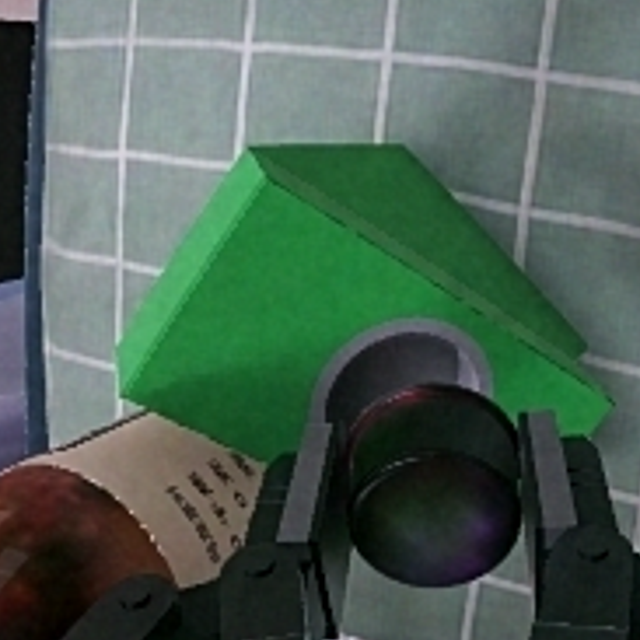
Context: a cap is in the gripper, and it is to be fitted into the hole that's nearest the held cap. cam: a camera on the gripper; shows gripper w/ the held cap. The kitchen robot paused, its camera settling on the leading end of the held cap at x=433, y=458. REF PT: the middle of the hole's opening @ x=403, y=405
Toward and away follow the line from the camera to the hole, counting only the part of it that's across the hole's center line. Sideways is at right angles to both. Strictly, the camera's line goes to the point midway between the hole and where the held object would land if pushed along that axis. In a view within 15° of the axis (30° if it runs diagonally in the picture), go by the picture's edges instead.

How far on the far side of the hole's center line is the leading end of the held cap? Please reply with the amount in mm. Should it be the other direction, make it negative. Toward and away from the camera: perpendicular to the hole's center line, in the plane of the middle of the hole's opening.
-8.0
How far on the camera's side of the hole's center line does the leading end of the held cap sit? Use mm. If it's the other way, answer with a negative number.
8.0
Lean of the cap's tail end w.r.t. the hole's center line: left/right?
Left
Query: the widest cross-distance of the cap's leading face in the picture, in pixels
177 px
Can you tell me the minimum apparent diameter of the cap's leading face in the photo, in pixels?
145 px
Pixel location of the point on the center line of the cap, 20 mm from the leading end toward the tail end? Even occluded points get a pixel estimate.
x=434, y=524
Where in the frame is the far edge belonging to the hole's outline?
x=436, y=459
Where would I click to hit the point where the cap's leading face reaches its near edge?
x=395, y=388
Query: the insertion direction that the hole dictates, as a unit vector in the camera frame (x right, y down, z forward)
[-0.31, -0.55, 0.78]
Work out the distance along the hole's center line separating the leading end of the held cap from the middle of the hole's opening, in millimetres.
31.7 mm
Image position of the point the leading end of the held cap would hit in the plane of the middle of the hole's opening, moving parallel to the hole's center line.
x=386, y=380
